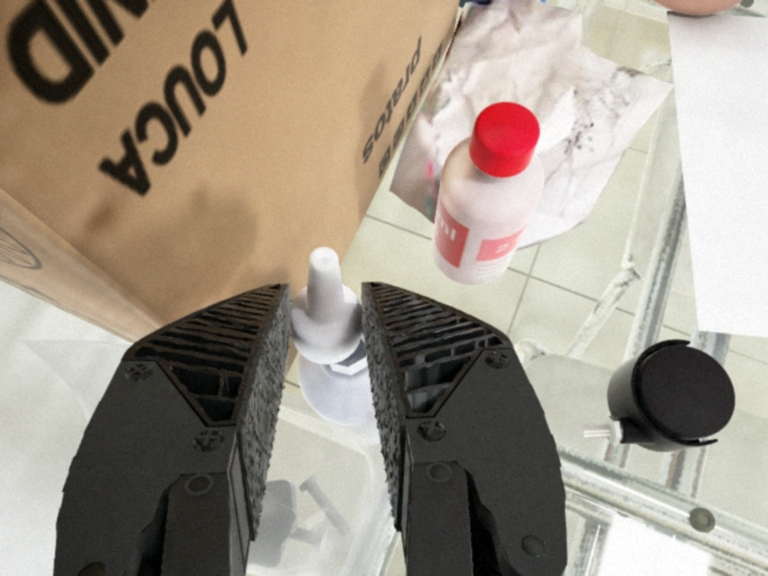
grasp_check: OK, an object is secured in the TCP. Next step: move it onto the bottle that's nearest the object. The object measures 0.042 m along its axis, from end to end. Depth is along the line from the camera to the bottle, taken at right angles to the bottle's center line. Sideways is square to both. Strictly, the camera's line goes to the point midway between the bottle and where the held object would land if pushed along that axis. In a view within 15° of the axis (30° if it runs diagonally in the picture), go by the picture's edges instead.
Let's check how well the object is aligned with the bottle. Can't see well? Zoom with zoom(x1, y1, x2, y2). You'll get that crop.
zoom(240, 250, 410, 420)
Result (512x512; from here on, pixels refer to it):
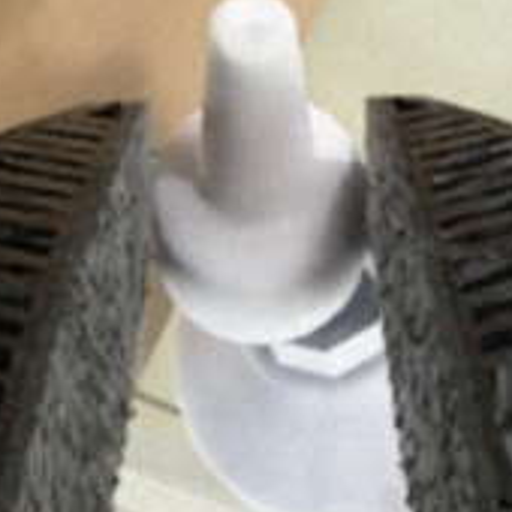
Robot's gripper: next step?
Tilt the object's back end 7.2° left and 3.6° toward the camera, pivoting on its leading end. Move the object 3.9 mm right and 3.0 mm toward the camera. Then push it straight on.
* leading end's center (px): x=261, y=248
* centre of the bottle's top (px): x=316, y=276
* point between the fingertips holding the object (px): x=260, y=141
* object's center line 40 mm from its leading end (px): x=252, y=37
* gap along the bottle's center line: 4.8 mm
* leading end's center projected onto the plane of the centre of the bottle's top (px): x=267, y=262
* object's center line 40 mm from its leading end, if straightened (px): x=196, y=88
